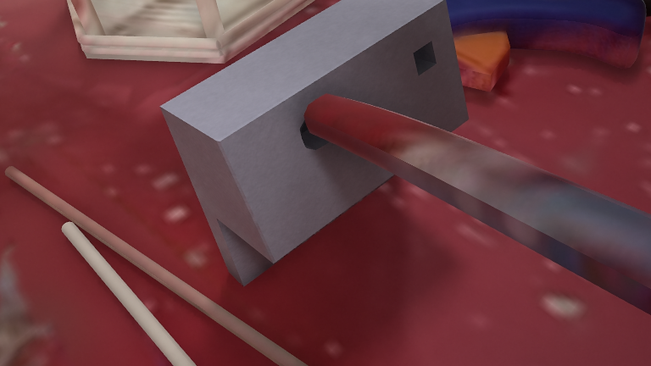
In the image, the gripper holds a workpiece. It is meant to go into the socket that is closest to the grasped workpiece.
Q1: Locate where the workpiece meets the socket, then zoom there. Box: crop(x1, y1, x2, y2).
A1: crop(210, 0, 450, 240)
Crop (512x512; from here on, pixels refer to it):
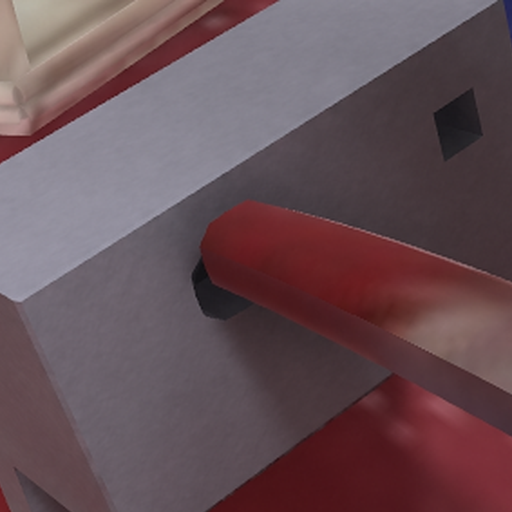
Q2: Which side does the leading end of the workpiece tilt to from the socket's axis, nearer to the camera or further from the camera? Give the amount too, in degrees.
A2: 0.3 degrees further
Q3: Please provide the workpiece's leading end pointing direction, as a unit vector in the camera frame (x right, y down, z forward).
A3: [-0.58, -0.33, 0.75]
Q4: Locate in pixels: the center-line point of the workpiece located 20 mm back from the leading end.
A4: [361, 295]
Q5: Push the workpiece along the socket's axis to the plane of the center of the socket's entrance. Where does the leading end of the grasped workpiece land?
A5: [207, 229]
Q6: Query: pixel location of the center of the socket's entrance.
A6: [237, 272]
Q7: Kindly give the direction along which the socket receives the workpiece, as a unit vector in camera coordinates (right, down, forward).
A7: [-0.58, -0.33, 0.74]
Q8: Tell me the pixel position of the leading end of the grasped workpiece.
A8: [238, 242]
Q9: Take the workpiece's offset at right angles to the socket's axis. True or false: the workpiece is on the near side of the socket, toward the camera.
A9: True
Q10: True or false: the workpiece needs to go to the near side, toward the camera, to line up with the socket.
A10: False
